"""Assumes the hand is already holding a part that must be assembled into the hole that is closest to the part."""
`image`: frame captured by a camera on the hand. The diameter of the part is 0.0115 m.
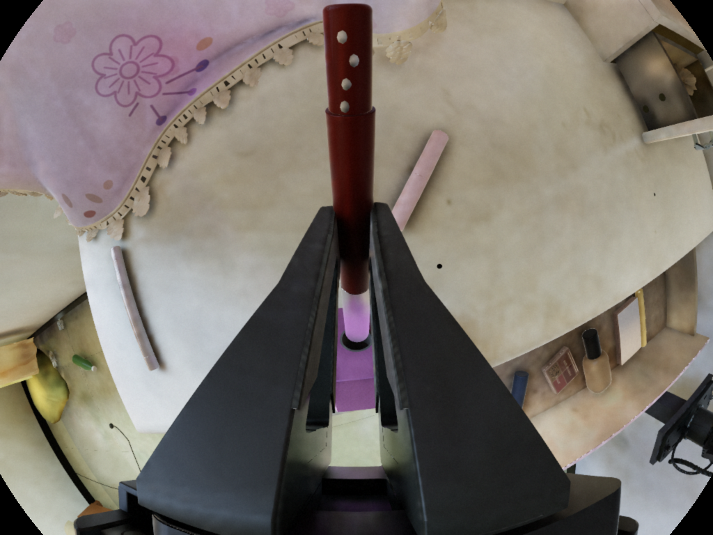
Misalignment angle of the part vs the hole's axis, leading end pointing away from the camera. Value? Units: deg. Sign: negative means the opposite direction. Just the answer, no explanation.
15

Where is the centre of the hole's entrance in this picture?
(356, 338)

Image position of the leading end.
(357, 332)

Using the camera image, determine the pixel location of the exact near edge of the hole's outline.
(357, 350)

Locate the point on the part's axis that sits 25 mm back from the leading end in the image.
(356, 305)

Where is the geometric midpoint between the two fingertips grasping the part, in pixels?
(353, 216)

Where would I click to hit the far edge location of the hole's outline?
(356, 327)

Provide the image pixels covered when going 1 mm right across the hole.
2.0

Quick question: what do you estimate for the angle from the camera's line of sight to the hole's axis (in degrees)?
40

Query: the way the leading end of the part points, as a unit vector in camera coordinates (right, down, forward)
[0.02, 0.64, 0.77]

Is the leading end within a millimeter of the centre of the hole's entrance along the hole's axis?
no

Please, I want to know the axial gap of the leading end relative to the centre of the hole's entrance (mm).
5.1

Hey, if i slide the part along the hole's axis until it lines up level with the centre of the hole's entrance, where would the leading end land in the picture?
(357, 338)
